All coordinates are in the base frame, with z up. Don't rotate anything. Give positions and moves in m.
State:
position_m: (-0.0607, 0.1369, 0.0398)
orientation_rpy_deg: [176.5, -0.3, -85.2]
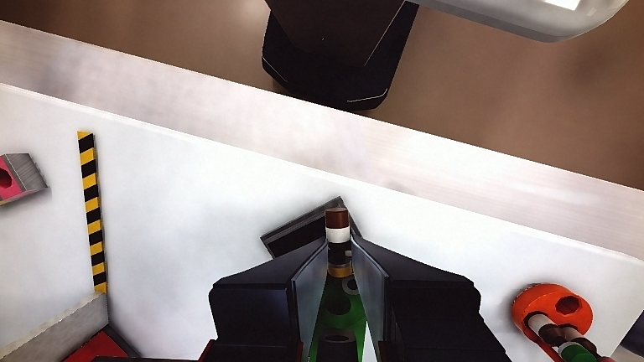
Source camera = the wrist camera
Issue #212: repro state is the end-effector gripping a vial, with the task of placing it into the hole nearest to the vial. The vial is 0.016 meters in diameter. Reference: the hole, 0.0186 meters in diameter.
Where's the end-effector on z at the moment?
0.0398 m
